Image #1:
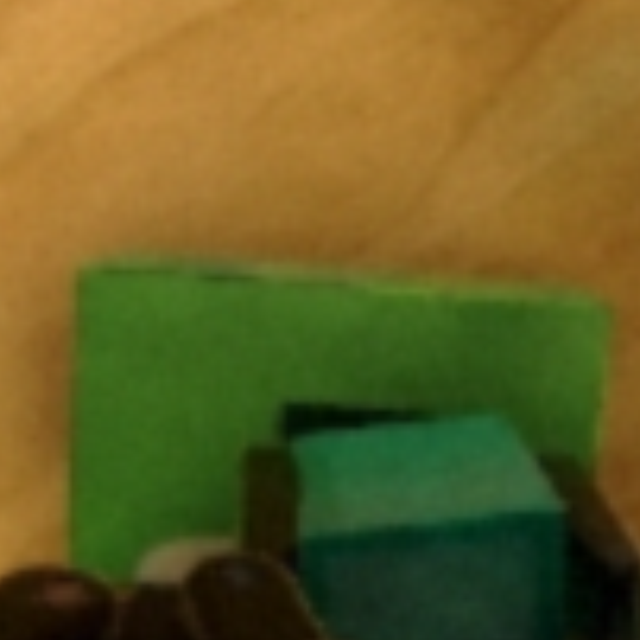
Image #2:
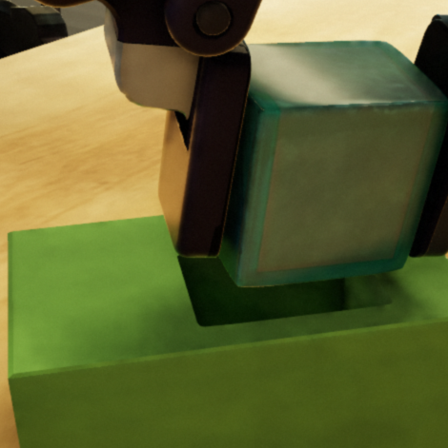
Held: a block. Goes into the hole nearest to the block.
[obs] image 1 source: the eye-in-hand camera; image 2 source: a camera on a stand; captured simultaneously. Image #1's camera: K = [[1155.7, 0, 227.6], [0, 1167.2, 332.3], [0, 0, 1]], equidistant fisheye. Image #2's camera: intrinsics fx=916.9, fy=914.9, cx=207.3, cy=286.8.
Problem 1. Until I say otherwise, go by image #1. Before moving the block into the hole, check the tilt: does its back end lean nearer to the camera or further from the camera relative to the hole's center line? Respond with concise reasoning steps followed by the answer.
Leading end at [402, 498]
30 mm back along its center line: [429, 597]
If it were straight, that would be at [404, 562]
The difference has a component of 36.1 px further from the camera
At about 7.51 px/mm, that's 36.1 / 7.51 = 4.8 mm
Its back end leans asin(4.8 / 30) = 9° that way, so its leading end points nearer to the camera
So: further
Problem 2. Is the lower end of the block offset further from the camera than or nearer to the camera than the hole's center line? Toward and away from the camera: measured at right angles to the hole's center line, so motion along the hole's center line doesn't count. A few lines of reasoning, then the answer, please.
Image #1: leading end at [402, 498], hole at [380, 493]
Image #2: leading end at [295, 241], hole at [279, 278]
Let g be the gap along the axis, d the offset away from image #1's camera, and s the offset to the right in image #1
s ≈ 3.3 mm
In image #1 it looks 0.7 mm out along the axis: 0.26 g + 0.96 d - 0.03 s = 0.7
In image #2 it looks 6.9 mm out along the axis: 0.86 g - 0.48 d + 0.18 s = 6.9
Solving: g = 6.8 mm, d = -1.0 mm
So: nearer
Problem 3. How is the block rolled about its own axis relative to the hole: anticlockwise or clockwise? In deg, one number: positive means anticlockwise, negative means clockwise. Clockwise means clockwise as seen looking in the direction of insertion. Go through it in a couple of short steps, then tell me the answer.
Across its leading end, its midline runs from [293, 509] to [509, 486]
Matched to the hole, that would run from [293, 494] to [508, 502]
So it's rolled about 9° anticlockwise
So: 9
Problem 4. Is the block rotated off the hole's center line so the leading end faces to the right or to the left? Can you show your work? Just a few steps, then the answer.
Leading end at [402, 498]
30 mm back along its center line: [429, 597]
If it were straight, that would be at [404, 562]
The difference has a component of 25.4 px to the right
At about 7.9 px/mm, that's 25.4 / 7.9 = 3.2 mm
Its back end leans asin(3.2 / 30) = 6° that way, so its leading end points to the left
So: left
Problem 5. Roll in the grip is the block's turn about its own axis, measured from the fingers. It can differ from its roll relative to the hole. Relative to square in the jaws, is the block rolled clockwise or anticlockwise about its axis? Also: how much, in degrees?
9° anticlockwise
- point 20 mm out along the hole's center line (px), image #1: [379, 531]
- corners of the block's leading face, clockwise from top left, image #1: [286, 431], [507, 408], [510, 559], [301, 582]
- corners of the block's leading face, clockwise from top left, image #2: [189, 211], [344, 196], [404, 272], [236, 294]
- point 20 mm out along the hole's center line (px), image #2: [280, 180]
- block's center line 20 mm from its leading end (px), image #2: [315, 147]
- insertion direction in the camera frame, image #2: [0.03, 0.85, 0.52]
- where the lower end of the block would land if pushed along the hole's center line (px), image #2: [294, 272]
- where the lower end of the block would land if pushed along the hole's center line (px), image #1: [401, 487]
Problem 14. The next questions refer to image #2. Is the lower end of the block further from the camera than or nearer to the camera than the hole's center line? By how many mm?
2.1 mm further
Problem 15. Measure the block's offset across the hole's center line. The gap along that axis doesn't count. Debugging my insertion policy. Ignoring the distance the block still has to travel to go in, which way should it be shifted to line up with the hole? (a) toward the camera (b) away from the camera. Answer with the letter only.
a
